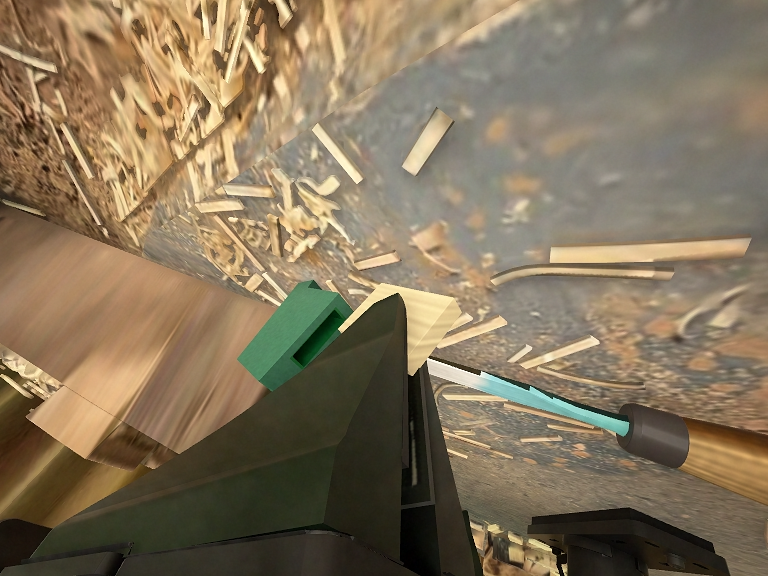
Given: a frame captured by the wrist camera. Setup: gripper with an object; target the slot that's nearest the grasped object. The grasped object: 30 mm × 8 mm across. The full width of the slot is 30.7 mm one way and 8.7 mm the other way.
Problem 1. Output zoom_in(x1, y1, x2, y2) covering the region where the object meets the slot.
zoom_in(220, 130, 490, 400)
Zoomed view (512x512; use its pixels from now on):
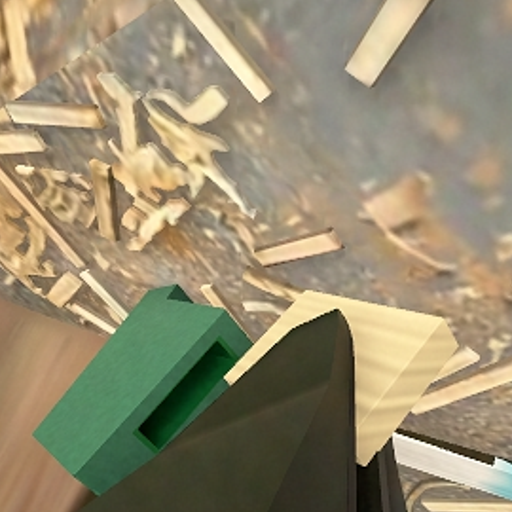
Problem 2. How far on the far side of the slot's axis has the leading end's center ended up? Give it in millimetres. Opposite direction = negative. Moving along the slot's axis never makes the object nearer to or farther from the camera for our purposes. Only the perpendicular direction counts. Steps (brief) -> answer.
Leading end at (274, 342), slot at (189, 393)
Gap along the axis ≈ 22.9 mm
Pushed straight in, it lands at (225, 331)
Its miss has a component of 14.5 px away from the camera
Scale that way ≈ 3.19 px/mm
Offset = 14.5 / 3.19 = 4.5 mm
Answer: 4.5
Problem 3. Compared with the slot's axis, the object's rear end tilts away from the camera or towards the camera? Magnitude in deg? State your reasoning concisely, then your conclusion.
Leading end at (274, 342)
30 mm back along its center line: (355, 372)
If it were straight, that would be at (363, 362)
The difference has a component of 4.1 px towards the camera
At about 3.46 px/mm, that's 4.1 / 3.46 = 1.2 mm
Its rear end leans asin(1.2 / 30) = 2° that way, so its leading end points away from the camera
Answer: towards, 2 degrees
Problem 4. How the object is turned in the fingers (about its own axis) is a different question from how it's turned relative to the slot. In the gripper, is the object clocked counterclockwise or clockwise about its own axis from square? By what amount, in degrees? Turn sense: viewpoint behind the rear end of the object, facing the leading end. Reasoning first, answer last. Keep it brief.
Across its leading end, its midline runs from (232, 388) to (314, 300)
Square in the fingers, that would run from (232, 388) to (313, 300)
So it's rolled about 0°
Answer: 0 degrees
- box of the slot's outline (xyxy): [136, 339, 235, 449]
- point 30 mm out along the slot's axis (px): (252, 420)
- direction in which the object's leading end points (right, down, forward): [-0.59, -0.13, 0.79]
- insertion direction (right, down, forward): [-0.65, -0.07, 0.76]
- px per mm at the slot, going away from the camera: 3.3
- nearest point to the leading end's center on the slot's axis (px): (235, 413)
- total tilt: 5 degrees
